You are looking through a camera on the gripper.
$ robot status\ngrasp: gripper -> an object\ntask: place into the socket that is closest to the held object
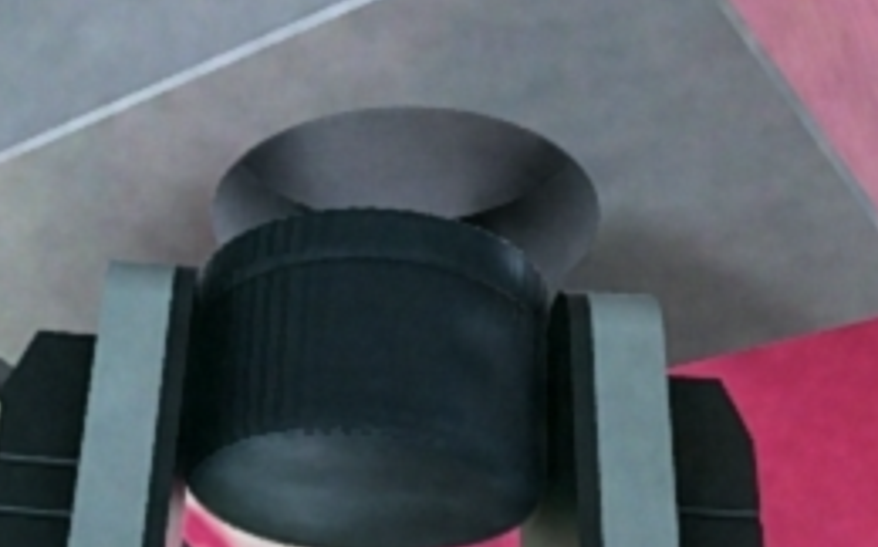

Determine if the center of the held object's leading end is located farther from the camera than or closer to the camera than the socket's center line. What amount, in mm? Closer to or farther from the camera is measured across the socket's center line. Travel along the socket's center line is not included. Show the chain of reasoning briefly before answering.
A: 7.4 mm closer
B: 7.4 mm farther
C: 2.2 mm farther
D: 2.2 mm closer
Leading end at (370, 293), socket at (402, 224)
Gap along the axis ≈ 8.1 mm
Pushed straight in, it lands at (373, 210)
Its miss has a component of 14.4 px closer to the camera
Scale that way ≈ 6.67 px/mm
Offset = 14.4 / 6.67 = 2.2 mm
So: D
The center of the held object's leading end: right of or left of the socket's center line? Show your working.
Leading end at (370, 293), socket at (402, 224)
Gap along the axis ≈ 8.1 mm
Pushed straight in, it lands at (373, 210)
Its miss has a component of 28.7 px left
Scale that way ≈ 12.06 px/mm
Offset = 28.7 / 12.06 = 2.4 mm
So: Left
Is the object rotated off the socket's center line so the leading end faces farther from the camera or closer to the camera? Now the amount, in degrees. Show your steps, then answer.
If it were straight, the object would be seen about 59° from end-on
It's seen about 62° from end-on
Its back end leans 62 - 59 = 3° farther from the camera, so its leading end points closer to the camera
So: 3° closer
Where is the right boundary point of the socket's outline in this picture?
(600, 227)
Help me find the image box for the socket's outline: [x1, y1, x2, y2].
[211, 107, 600, 321]
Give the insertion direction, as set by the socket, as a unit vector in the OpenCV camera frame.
[0.10, -0.88, 0.46]
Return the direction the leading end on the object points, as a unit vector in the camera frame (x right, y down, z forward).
[0.10, -0.90, 0.42]
